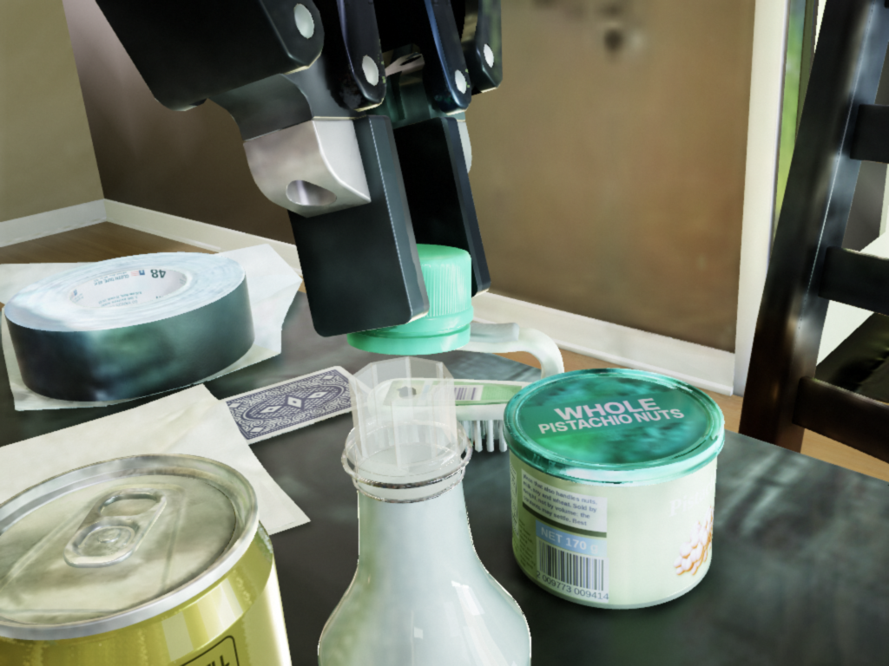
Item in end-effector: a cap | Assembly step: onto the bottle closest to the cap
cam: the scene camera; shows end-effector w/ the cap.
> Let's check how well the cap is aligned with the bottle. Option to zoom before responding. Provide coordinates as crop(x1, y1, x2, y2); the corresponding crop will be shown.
crop(300, 260, 500, 460)
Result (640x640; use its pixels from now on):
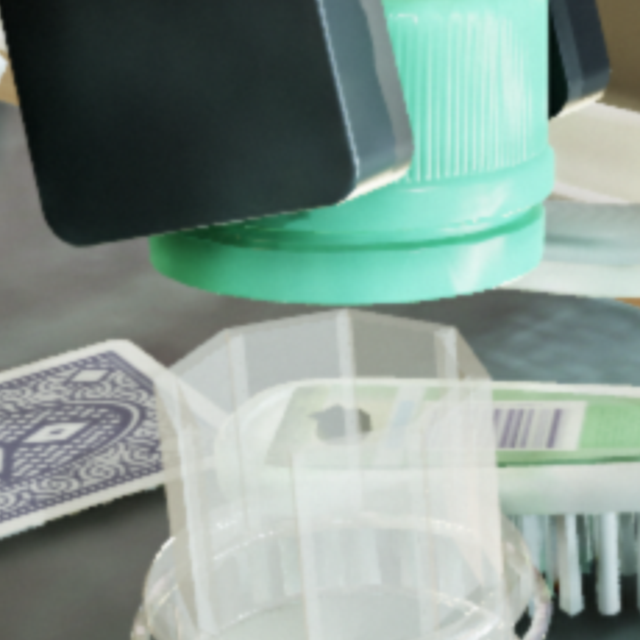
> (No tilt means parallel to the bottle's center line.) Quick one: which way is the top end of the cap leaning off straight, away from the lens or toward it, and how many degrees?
Away from the lens, 9°
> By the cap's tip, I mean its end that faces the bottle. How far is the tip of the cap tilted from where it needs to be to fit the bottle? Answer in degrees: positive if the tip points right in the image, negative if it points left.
-4°
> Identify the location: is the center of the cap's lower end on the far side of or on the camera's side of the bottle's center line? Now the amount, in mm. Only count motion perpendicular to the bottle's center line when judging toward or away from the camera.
7.3 mm to the far side
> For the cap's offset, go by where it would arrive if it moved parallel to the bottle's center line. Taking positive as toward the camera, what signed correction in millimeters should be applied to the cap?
+7.3 mm
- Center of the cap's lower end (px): [346, 256]
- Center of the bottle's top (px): [320, 378]
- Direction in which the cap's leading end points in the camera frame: [0.00, 0.97, 0.23]
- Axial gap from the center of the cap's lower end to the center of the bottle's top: 4.9 mm
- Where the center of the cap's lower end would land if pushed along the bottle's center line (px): [352, 326]
